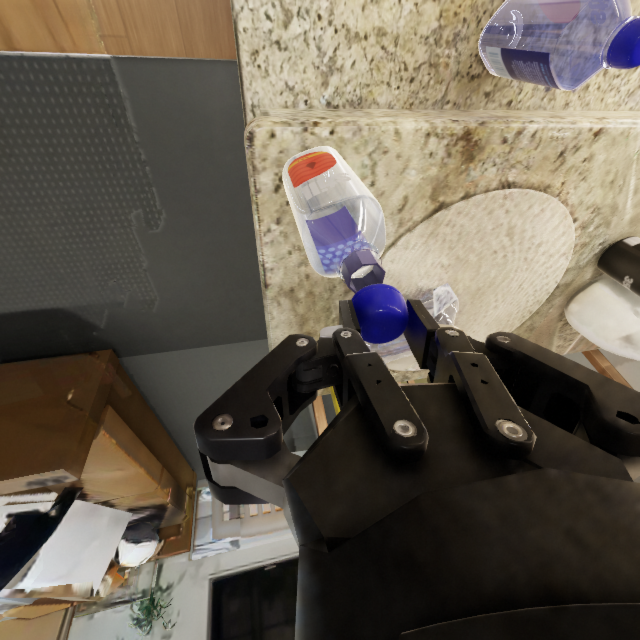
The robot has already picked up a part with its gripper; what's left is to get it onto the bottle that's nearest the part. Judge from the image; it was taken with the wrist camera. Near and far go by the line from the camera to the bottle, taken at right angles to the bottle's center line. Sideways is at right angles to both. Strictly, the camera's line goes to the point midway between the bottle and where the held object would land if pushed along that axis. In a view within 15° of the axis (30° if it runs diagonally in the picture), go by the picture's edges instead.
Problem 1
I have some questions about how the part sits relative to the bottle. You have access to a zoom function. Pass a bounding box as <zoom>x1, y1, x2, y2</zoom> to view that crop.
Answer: <zoom>300, 230, 420, 350</zoom>
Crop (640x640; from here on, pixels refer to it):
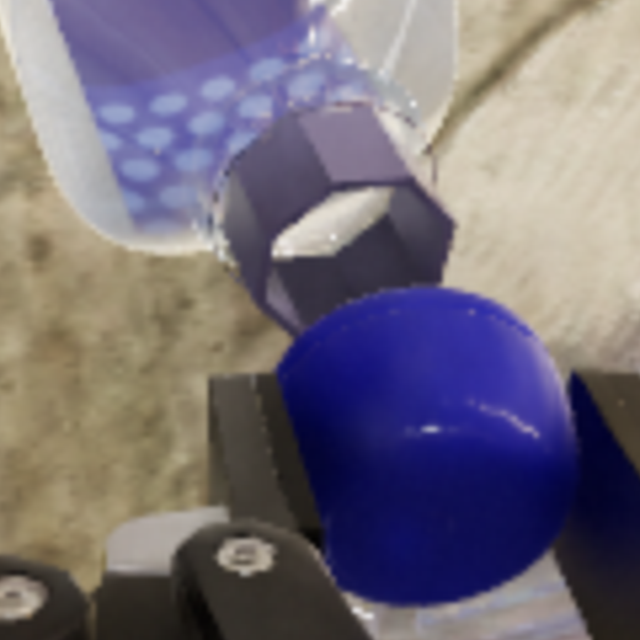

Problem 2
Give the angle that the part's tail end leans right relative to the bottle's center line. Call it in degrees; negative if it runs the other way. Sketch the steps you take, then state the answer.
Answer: Leading end at (405, 392)
20 mm back along its center line: (433, 524)
If it were straight, that would be at (472, 521)
The difference has a component of 35.5 px left
At about 10.09 px/mm, that's 35.5 / 10.09 = 3.5 mm
Its tail end leans asin(3.5 / 20) = 10° that way, so its leading end points right
Answer: -10

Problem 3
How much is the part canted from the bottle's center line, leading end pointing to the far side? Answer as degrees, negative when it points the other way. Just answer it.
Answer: 5

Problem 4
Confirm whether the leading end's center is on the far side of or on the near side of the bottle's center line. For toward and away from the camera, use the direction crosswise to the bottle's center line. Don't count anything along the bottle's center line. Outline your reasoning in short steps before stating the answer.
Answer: Leading end at (405, 392), bottle at (354, 264)
Gap along the axis ≈ 28.2 mm
Pushed straight on, it lands at (326, 240)
Its miss has a component of 34.9 px to the near side
Scale that way ≈ 6.07 px/mm
Offset = 34.9 / 6.07 = 5.7 mm
Answer: near side

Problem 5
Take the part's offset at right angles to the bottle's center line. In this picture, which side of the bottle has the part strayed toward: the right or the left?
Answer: It has strayed toward the left.

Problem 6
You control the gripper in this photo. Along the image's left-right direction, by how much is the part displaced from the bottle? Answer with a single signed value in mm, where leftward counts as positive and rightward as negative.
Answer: +1.7 mm

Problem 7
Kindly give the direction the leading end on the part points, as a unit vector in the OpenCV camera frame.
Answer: [-0.01, -0.71, 0.71]

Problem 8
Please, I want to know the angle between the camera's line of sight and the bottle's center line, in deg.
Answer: 43

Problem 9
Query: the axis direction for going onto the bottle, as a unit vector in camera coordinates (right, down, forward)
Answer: [-0.21, -0.69, 0.69]

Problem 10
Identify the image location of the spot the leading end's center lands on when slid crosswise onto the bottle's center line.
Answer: (435, 416)
